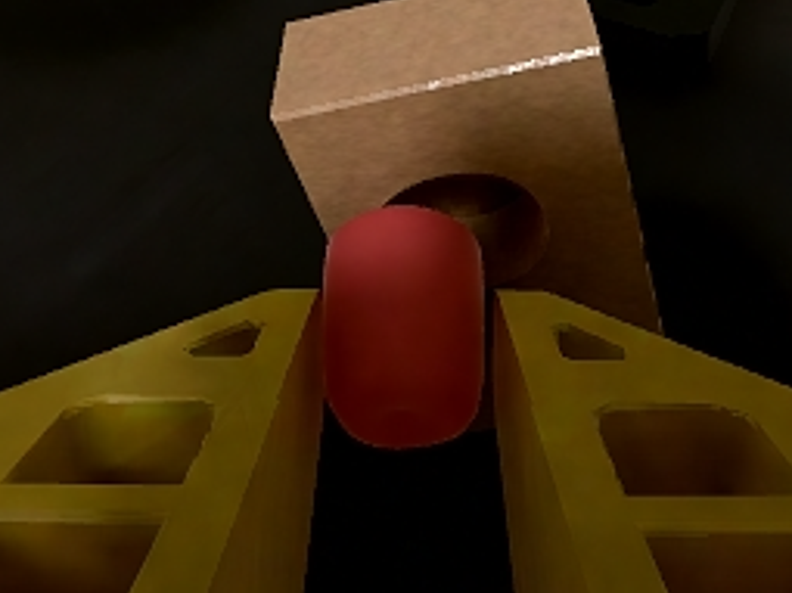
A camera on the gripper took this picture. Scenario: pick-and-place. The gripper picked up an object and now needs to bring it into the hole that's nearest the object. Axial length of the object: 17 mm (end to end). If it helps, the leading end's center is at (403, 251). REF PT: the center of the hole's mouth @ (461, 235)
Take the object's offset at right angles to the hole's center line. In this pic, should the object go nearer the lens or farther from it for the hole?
Farther
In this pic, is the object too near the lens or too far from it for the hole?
Too near
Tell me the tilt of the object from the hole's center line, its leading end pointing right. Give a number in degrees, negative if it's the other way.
0.7
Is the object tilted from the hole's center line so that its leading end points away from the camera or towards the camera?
Towards
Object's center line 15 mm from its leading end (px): (402, 400)
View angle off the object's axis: 55.3 degrees
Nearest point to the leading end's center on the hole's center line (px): (463, 262)
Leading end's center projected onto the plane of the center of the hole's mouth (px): (403, 224)
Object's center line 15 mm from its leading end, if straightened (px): (404, 394)
